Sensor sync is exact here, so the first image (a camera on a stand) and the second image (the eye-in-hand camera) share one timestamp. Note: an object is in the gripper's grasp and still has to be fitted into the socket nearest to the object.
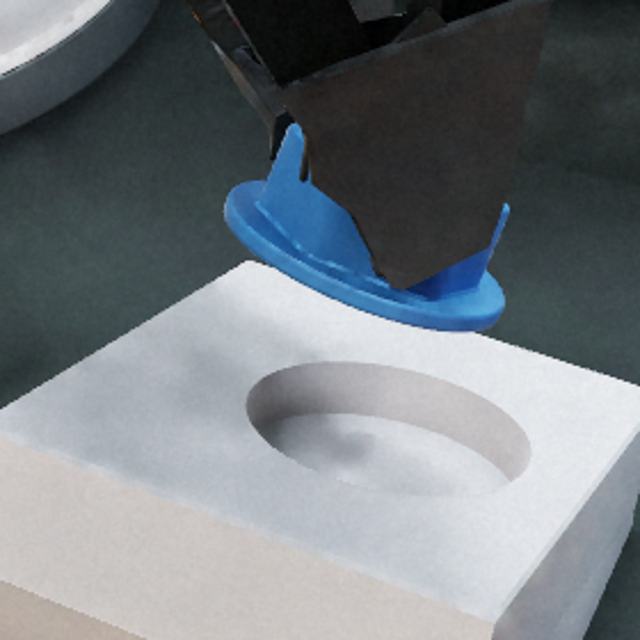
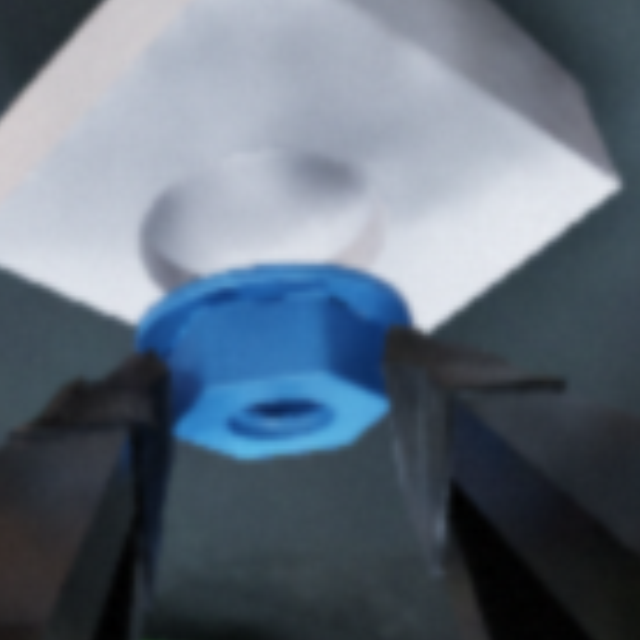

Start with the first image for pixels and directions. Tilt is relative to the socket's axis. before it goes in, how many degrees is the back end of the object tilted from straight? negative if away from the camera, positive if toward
-3°

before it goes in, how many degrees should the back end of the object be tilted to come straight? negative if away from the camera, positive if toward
+3°

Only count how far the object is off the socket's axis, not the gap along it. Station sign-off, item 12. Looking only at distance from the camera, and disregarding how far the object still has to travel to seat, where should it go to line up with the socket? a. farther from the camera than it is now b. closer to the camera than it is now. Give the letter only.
a

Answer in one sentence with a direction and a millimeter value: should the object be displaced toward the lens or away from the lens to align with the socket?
It should be displaced 4.0 mm away from the lens.

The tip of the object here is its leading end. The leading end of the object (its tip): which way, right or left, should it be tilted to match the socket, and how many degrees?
Right, 11°

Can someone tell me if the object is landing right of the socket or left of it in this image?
It's landing left of it.
